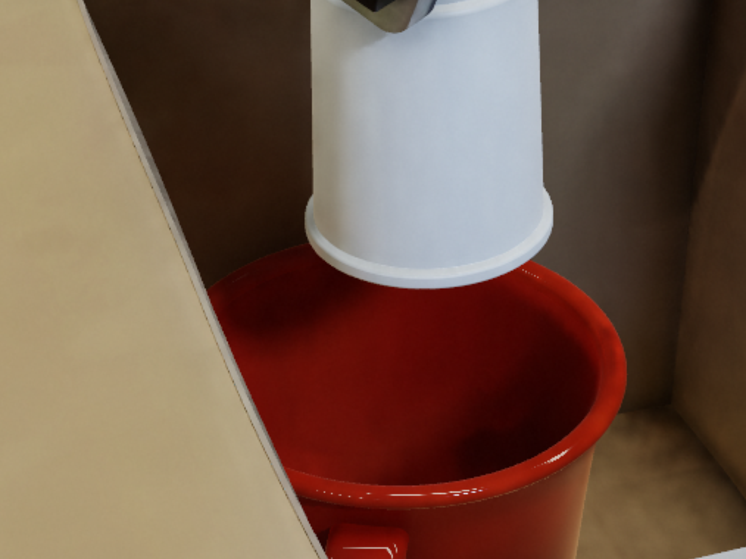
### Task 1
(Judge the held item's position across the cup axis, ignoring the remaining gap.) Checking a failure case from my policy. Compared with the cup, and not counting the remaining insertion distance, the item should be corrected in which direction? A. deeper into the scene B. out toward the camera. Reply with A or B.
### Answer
A
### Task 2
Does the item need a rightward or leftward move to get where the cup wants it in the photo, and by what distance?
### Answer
Leftward, 6.3 mm
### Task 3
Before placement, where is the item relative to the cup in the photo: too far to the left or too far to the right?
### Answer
It's too far to the right.
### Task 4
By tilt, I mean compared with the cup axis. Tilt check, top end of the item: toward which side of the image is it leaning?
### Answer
Left
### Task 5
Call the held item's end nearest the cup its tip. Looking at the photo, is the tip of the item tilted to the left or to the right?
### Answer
To the right.
